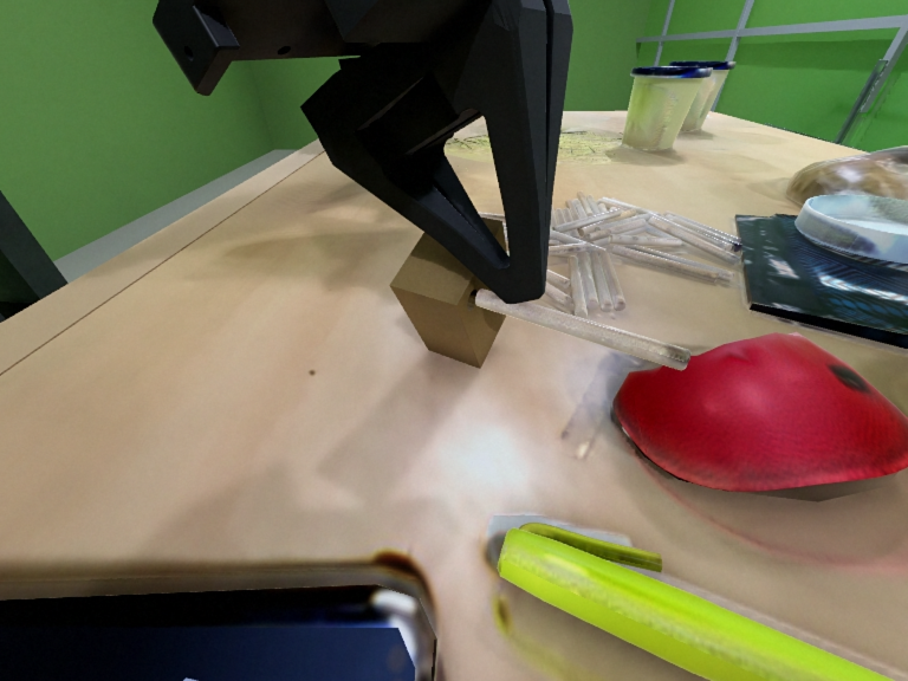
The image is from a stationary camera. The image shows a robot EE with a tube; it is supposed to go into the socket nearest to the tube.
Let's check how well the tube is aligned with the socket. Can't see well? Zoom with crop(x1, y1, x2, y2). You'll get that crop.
crop(440, 240, 570, 370)
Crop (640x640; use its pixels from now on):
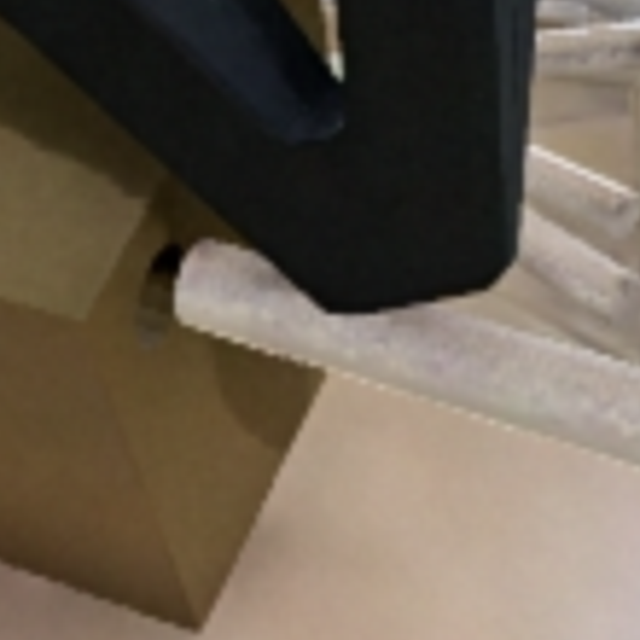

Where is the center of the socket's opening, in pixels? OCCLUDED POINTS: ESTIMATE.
(161, 295)

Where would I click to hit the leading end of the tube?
(191, 280)

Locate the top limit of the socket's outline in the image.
(176, 242)

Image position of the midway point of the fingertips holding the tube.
(424, 295)

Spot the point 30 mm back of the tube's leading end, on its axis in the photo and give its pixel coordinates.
(565, 395)

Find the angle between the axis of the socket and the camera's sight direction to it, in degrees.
68°

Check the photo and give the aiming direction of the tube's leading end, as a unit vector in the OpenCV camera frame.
[-0.87, -0.32, 0.38]

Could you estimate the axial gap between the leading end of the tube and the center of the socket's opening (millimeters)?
2.8 mm

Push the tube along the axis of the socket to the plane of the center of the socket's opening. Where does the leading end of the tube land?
(158, 271)

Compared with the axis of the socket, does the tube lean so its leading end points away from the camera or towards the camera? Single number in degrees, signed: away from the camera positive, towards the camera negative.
-1

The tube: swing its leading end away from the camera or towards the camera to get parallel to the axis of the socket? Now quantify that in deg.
away, 1°

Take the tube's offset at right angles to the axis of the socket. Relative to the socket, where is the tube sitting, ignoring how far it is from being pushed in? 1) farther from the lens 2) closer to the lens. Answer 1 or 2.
2

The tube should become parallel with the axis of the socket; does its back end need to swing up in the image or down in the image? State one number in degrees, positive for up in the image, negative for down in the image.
1

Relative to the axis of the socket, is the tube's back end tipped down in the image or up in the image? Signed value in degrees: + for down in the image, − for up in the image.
1

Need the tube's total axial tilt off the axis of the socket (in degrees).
1°
